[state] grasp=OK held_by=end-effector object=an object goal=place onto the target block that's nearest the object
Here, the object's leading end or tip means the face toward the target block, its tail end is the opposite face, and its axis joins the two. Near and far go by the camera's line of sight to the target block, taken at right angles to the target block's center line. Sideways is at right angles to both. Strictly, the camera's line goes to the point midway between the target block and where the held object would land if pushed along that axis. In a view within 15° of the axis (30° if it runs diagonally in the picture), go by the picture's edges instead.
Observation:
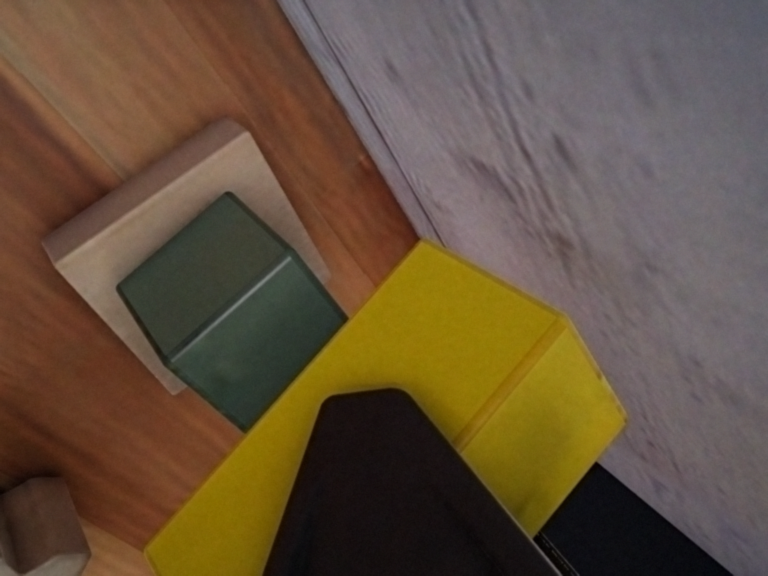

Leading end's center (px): (338, 429)
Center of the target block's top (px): (275, 354)
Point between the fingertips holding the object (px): (418, 441)
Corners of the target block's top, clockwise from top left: (159, 365), (295, 246), (372, 344), (258, 449)
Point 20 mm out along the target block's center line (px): (329, 417)
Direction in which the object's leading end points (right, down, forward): [-0.58, -0.38, 0.72]
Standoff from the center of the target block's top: 22.9 mm
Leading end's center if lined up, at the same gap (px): (338, 428)
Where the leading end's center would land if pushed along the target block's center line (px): (274, 354)
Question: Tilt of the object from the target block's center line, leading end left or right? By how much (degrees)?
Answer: Left, 4.0 degrees
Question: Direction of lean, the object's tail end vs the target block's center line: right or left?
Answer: Right
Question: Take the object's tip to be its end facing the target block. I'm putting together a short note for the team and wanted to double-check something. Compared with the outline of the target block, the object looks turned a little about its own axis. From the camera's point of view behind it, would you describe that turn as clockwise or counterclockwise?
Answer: Counterclockwise
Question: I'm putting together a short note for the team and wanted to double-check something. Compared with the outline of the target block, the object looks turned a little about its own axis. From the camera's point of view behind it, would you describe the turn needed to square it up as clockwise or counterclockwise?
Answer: Clockwise
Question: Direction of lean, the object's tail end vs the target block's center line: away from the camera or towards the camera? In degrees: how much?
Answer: Towards, 1.1 degrees
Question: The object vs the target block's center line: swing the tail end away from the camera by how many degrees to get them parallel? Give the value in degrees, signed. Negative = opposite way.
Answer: 1.1
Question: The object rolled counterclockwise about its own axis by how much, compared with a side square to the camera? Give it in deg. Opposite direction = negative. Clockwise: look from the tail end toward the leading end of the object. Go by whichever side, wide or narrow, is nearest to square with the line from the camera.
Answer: 3.1
